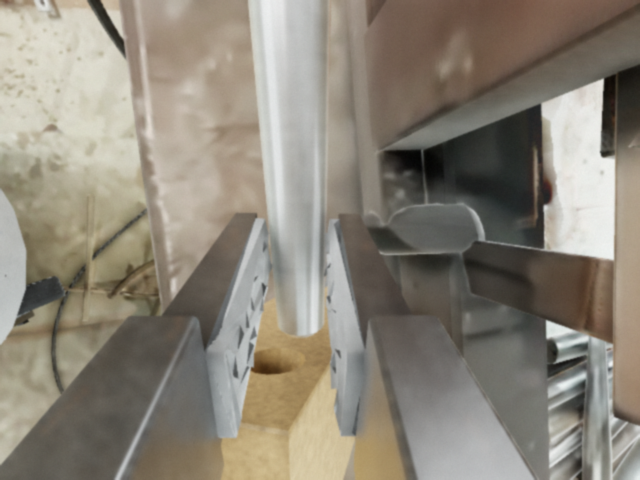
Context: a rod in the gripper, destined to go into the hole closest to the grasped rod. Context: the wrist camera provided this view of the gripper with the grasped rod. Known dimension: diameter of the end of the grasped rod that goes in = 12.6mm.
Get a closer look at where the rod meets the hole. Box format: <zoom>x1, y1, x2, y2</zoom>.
<zoom>160, 160, 450, 450</zoom>
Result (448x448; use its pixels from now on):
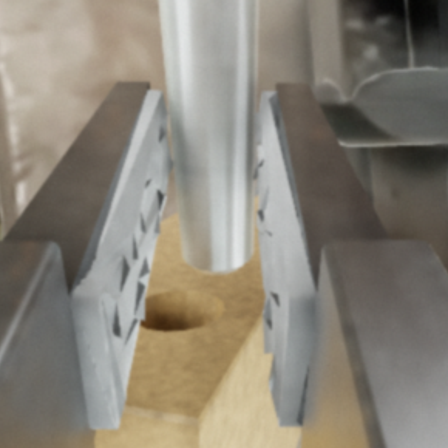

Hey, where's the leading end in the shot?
[218, 258]

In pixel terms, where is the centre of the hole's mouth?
[177, 309]

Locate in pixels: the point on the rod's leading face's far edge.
[216, 239]

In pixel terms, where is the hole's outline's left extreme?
[129, 312]

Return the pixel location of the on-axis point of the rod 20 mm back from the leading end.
[213, 138]

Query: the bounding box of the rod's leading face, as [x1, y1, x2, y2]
[182, 239, 253, 280]

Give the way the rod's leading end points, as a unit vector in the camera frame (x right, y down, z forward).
[0.01, 0.95, 0.32]

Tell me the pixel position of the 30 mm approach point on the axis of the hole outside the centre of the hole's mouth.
[172, 124]

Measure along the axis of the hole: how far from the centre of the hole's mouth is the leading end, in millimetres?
9.1 mm

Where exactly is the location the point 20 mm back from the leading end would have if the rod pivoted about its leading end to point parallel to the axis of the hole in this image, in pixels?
[215, 130]

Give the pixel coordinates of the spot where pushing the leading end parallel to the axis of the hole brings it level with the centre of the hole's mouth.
[219, 315]

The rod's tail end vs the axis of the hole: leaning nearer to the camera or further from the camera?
Nearer

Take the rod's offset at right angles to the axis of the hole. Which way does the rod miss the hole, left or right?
right

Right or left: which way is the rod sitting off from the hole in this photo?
right

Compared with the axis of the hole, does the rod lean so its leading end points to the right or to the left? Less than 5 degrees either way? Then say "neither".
neither

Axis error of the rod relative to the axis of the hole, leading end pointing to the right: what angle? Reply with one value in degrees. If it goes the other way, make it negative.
1

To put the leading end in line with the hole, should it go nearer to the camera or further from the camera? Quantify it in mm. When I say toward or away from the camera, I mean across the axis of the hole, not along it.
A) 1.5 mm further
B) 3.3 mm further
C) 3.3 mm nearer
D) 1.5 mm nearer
B
